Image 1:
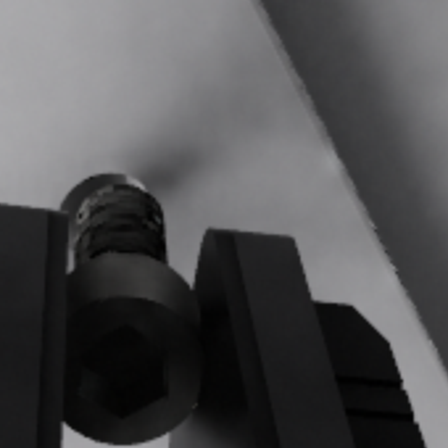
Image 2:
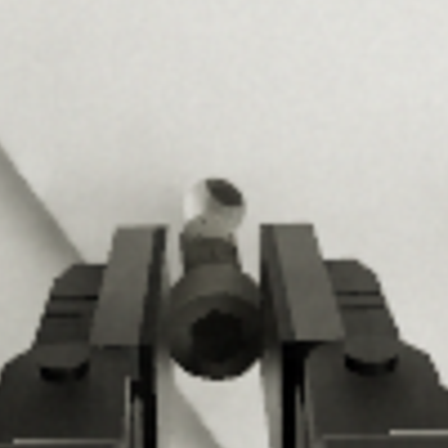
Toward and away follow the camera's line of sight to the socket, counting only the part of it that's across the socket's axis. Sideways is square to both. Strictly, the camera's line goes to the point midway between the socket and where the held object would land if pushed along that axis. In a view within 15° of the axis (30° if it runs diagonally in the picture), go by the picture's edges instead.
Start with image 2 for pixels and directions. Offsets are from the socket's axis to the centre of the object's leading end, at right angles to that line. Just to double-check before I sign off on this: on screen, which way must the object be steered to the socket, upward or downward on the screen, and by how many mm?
Upward, 3 mm
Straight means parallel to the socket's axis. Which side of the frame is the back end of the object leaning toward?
Right
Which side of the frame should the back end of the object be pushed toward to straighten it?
Left
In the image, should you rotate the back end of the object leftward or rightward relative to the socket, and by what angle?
Leftward, 15°
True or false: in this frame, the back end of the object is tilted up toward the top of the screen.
False
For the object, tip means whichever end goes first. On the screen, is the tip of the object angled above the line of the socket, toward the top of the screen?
Yes
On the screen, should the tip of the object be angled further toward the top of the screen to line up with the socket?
No
